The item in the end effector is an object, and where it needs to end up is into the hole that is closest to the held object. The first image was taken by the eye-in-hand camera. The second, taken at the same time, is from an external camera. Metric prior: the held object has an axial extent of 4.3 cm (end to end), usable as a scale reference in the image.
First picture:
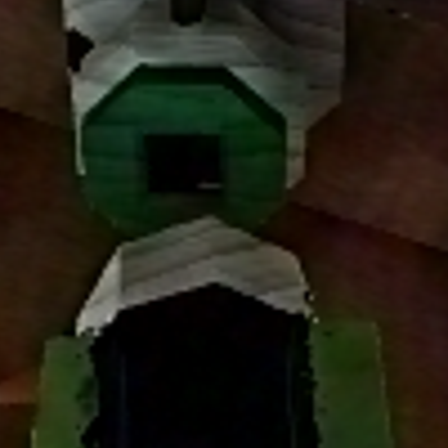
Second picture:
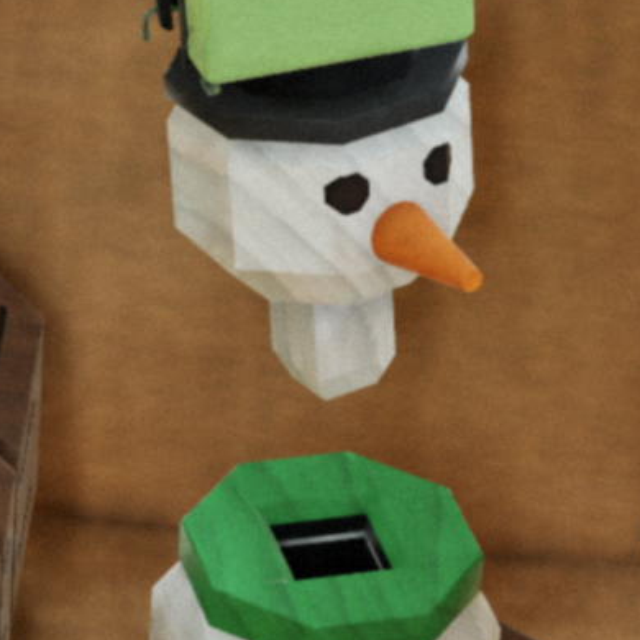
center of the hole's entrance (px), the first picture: (182, 169)
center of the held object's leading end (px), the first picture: (194, 241)
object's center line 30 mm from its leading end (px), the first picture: (205, 396)
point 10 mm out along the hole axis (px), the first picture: (174, 216)
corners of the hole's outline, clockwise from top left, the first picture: (138, 133), (222, 135), (225, 205), (142, 203)
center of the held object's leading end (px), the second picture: (335, 381)
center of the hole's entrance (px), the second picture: (332, 536)
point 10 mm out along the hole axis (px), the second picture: (339, 444)
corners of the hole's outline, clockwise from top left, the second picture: (260, 509), (371, 496), (404, 563), (292, 577)
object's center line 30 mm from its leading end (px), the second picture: (316, 70)
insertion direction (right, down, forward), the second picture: [-0.08, 0.81, 0.58]
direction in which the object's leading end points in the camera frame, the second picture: [0.04, 0.87, 0.50]
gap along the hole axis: 14.6 mm
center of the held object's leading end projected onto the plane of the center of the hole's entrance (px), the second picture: (325, 517)
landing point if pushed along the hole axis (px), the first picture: (205, 171)
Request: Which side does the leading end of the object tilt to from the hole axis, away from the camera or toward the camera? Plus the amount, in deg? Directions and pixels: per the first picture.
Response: away, 6°
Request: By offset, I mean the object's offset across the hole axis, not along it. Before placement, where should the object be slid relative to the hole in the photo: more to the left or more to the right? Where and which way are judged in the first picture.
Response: It should be slid more to the left.
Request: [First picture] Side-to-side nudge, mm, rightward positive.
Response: -2.9 mm
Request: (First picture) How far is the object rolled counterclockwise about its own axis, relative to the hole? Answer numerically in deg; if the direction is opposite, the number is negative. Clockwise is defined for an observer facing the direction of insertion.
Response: +16
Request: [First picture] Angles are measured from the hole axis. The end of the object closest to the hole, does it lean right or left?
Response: It leans left.
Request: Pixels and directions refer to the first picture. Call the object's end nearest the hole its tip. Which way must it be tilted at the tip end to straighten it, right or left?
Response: right
